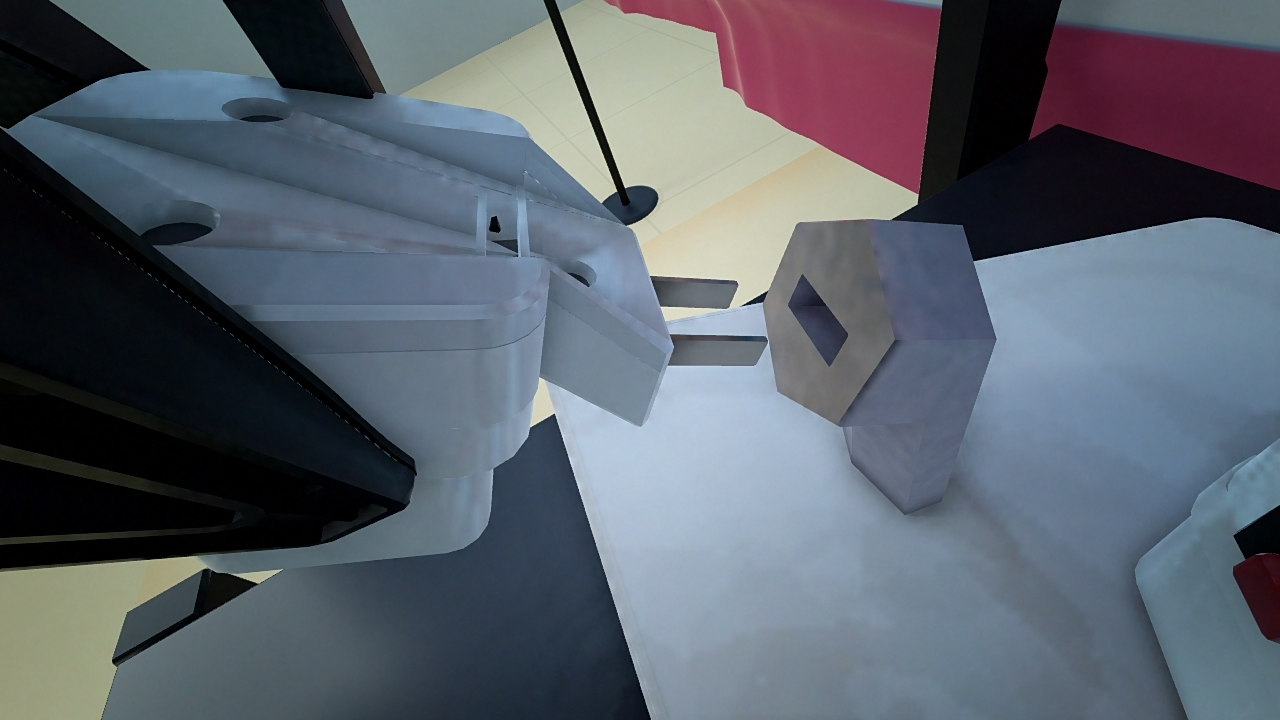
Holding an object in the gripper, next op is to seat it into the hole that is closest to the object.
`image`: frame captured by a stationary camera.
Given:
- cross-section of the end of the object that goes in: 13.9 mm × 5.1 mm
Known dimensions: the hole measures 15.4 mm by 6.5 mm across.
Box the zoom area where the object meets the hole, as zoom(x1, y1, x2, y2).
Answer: zoom(360, 20, 960, 620)
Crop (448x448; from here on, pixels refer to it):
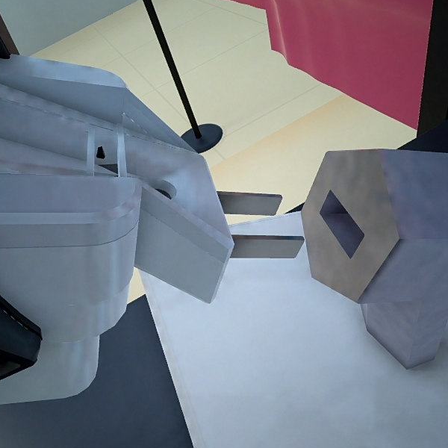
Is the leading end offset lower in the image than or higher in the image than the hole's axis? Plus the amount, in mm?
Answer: 1 mm lower
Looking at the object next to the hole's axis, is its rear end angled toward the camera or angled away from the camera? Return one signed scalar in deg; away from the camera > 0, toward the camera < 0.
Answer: -1.1
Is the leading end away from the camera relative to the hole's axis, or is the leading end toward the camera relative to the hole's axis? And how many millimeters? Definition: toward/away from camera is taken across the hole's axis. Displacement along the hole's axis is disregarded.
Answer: 0 mm
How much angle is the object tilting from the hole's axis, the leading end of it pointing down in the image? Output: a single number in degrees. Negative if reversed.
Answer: 1.3
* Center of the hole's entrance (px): (339, 222)
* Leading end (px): (288, 225)
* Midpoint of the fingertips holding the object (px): (19, 229)
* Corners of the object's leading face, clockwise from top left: (281, 193), (305, 240), (295, 258), (273, 212)
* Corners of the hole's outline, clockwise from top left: (330, 189), (365, 235), (350, 259), (319, 212)
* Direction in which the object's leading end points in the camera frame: [0.96, 0.00, 0.29]
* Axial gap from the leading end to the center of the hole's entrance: 12 mm
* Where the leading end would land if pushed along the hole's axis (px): (339, 225)
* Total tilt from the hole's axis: 1.8°
